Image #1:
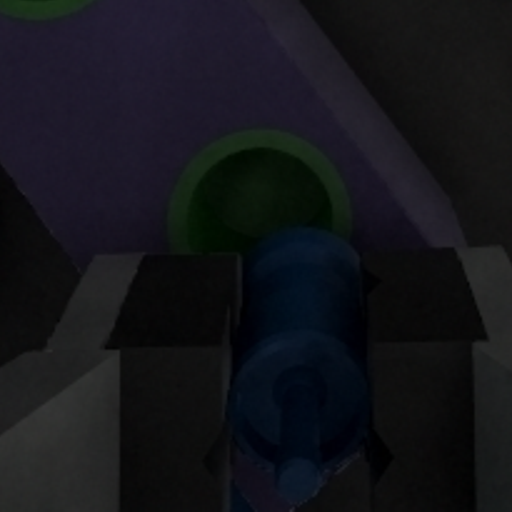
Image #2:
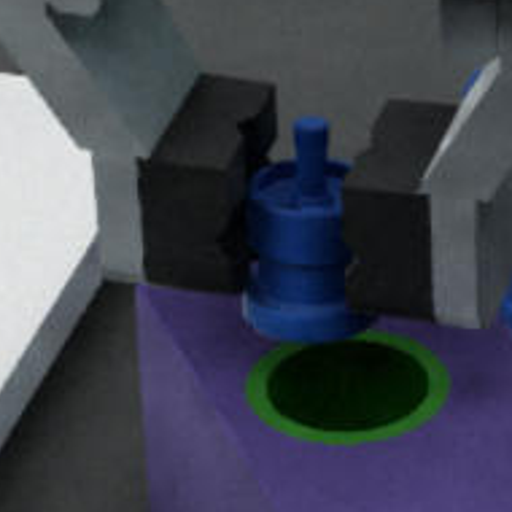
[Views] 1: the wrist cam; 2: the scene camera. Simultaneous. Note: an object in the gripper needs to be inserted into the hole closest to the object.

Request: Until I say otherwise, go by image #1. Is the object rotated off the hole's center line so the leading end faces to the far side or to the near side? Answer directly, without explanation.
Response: near side

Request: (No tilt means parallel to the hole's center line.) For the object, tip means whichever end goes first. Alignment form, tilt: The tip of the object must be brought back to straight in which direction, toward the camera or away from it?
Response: The tip must be brought back 6° away from the camera.

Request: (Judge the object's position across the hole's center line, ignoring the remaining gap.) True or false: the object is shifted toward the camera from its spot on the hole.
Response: False

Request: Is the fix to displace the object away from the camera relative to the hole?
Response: No

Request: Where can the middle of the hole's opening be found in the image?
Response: x=259, y=222

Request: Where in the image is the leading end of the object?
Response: x=302, y=289

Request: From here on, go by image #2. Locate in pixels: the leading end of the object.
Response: x=312, y=313

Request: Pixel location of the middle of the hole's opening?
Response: x=347, y=385

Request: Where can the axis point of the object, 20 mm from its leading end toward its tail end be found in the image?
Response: x=311, y=142

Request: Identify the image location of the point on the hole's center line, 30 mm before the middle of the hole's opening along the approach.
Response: x=338, y=141

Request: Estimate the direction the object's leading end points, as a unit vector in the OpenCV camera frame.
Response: [0.00, 0.89, 0.46]

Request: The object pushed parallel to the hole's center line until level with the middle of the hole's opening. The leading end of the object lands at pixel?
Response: x=314, y=356

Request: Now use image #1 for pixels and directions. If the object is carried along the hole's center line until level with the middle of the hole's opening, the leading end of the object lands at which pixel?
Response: x=302, y=261
